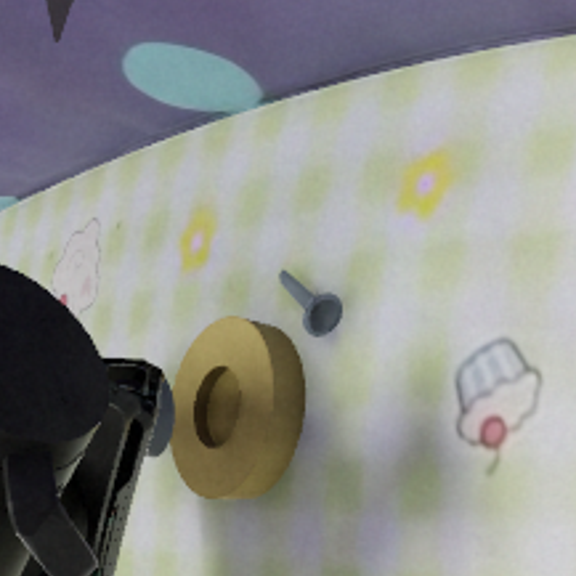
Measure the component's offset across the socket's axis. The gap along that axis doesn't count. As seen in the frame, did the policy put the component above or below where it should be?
Below
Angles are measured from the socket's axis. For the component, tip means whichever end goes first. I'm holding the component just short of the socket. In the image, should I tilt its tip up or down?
Down
